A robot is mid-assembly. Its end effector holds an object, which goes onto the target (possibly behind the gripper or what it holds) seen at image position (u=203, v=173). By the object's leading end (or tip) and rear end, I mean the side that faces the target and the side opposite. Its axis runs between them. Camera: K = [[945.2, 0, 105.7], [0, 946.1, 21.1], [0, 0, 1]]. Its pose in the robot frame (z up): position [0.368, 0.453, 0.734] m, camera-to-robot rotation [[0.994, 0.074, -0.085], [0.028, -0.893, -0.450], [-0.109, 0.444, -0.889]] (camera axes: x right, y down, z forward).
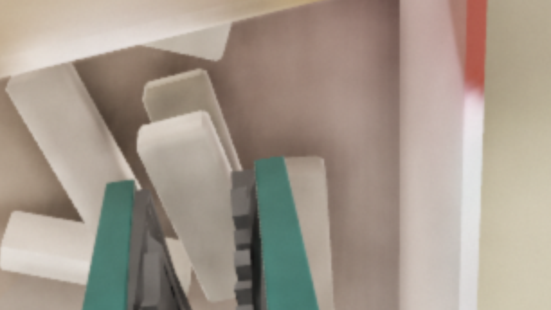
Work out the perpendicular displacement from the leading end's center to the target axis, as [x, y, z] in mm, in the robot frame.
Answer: [-0.5, -3.7, 0.0]

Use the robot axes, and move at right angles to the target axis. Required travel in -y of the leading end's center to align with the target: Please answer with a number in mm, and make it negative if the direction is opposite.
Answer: 3.7

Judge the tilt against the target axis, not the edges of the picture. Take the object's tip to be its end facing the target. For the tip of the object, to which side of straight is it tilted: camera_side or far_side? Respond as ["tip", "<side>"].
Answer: ["tip", "camera_side"]

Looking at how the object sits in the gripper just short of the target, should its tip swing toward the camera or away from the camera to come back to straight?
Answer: Its tip should swing 5.0° away from the camera.

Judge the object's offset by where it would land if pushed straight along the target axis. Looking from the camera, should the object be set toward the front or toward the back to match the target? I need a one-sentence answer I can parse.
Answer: It should be set toward the back.

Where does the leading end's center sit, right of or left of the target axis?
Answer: right

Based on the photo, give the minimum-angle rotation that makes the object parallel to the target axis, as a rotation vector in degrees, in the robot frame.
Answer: [-5, -1, 0]

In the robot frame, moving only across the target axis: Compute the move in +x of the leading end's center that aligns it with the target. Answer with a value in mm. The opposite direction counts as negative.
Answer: -0.5

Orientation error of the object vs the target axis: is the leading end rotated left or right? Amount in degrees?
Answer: left, 1.0°

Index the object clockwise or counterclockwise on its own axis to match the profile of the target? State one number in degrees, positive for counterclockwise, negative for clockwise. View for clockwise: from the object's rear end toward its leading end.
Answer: -1.1
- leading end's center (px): [207, 197]
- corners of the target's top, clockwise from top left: [139, 99], [205, 82], [263, 243], [202, 256]
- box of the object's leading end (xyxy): [137, 106, 272, 278]
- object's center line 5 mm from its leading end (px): [207, 221]
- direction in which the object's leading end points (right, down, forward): [0.09, -0.52, 0.85]
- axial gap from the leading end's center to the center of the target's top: 11.2 mm
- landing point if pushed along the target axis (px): [208, 154]
